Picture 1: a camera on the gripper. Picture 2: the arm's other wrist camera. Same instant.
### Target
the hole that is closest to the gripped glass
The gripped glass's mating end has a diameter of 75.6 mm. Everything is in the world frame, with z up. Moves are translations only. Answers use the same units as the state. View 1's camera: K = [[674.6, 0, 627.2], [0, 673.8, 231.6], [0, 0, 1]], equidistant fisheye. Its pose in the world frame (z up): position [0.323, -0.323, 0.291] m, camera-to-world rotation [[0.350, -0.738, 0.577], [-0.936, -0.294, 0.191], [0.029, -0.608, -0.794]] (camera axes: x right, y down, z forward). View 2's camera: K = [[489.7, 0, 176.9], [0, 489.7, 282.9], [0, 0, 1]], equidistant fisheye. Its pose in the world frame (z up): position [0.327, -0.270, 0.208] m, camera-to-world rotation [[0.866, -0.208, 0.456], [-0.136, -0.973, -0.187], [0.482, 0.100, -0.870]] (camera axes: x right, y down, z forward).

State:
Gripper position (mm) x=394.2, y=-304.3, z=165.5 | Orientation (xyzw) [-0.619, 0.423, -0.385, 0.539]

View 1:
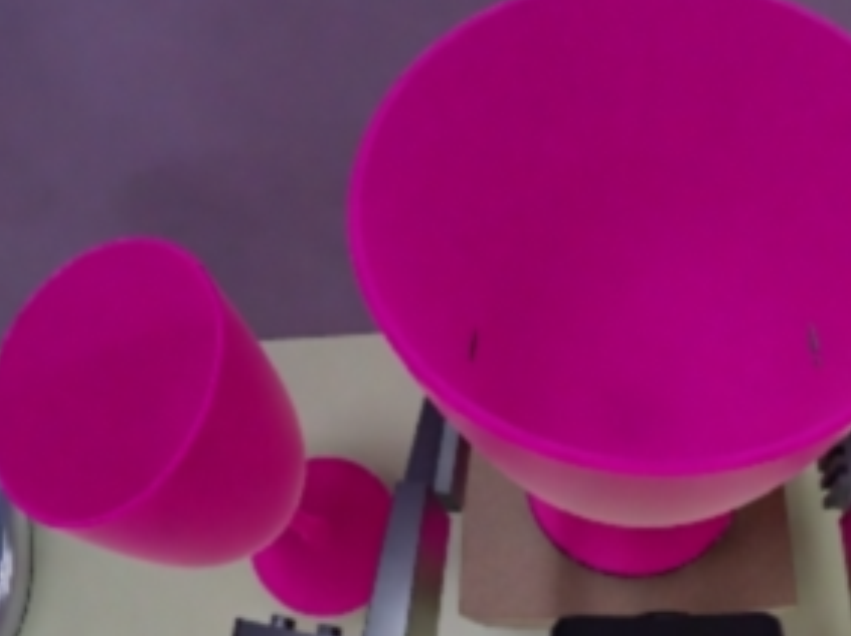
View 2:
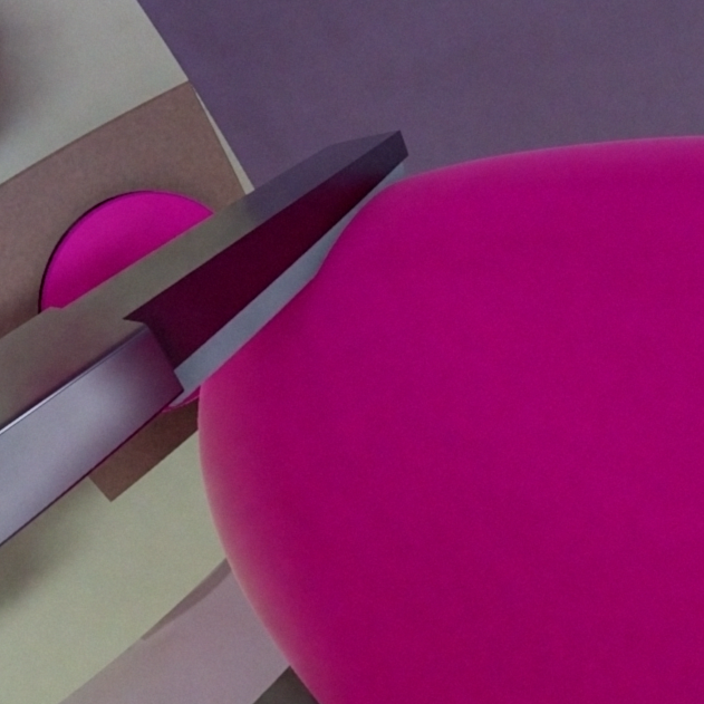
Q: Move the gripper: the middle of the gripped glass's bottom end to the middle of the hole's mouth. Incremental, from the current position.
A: x=-0.2, y=0.1, z=-3.4

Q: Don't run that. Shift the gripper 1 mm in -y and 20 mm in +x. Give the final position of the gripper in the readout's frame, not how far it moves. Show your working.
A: Now at x=394.2, y=-304.3, z=165.5
Move by x=20.0, y=-1.0, z=0.0
x: 394.2 + 20.0 = 414.2
y: -304.3 - 1.0 = -305.3
z: 165.5 + 0.0 = 165.5
=> x=414.2, y=-305.3, z=165.5
